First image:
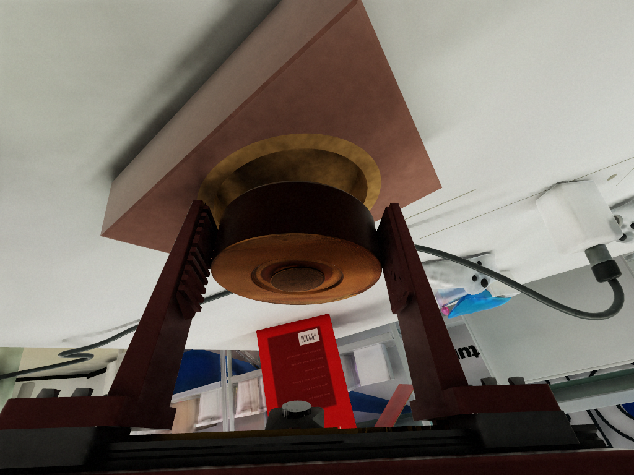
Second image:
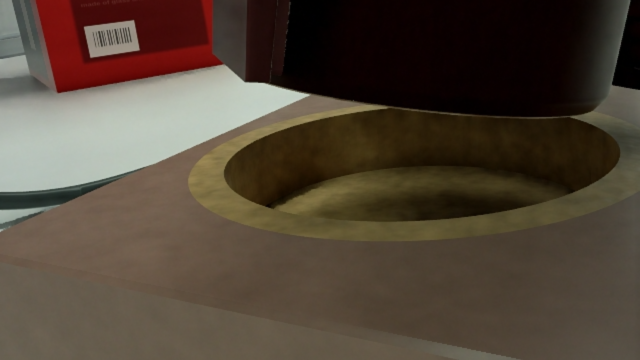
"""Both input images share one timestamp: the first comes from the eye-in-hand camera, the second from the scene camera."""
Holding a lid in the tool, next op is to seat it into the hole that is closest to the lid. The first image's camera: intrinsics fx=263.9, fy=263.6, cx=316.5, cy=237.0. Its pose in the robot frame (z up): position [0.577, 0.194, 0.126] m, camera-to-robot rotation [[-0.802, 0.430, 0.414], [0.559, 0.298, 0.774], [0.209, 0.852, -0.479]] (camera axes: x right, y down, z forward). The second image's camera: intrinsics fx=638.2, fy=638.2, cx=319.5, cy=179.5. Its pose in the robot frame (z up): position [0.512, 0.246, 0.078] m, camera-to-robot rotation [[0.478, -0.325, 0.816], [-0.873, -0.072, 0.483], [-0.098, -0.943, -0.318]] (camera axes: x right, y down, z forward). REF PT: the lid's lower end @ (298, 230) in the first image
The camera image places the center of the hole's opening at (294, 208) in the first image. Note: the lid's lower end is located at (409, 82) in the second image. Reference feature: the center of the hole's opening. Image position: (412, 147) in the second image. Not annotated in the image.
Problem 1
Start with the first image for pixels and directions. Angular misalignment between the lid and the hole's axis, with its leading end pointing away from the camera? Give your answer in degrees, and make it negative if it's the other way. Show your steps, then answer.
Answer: Leading end at (298, 230)
30 mm back along its center line: (297, 282)
If it were straight, that would be at (309, 282)
The difference has a component of 1.2 px towards the camera
At about 0.71 px/mm, that's 1.2 / 0.71 = 1.7 mm
Its tail end leans asin(1.7 / 30) = 3° that way, so its leading end points away from the camera
=> 3
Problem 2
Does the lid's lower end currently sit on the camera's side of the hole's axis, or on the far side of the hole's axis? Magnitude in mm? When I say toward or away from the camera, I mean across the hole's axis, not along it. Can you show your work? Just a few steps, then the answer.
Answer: The first image: leading end at (298, 230), hole at (294, 208)
The second image: leading end at (409, 82), hole at (412, 147)
Let g be the gap along the axis, d the offset away from the first image's camera, and s the offset to the right in the first image
s ≈ 0.0 mm
In the first image it looks 11.9 mm out along the axis: 0.81 g + 0.59 d = 11.9
In the second image it looks 0.2 mm across the axis (right is positive): -0.59 d - 0.81 s = 0.2
Solving: g = 14.9 mm, d = -0.3 mm
=> Camera's side, 0.3 mm
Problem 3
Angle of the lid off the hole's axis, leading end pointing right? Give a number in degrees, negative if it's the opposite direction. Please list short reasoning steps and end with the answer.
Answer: Leading end at (298, 230)
30 mm back along its center line: (297, 282)
If it were straight, that would be at (309, 282)
The difference has a component of 11.7 px left
At about 2.08 px/mm, that's 11.7 / 2.08 = 5.6 mm
Its tail end leans asin(5.6 / 30) = 11° that way, so its leading end points right
=> 11
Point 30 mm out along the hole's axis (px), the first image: (304, 255)
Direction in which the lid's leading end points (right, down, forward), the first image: [-0.02, -0.85, 0.53]
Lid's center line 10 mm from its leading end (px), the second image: (415, 36)
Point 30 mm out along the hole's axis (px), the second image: (404, 12)
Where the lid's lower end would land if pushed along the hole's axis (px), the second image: (413, 148)
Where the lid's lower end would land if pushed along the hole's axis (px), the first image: (294, 208)
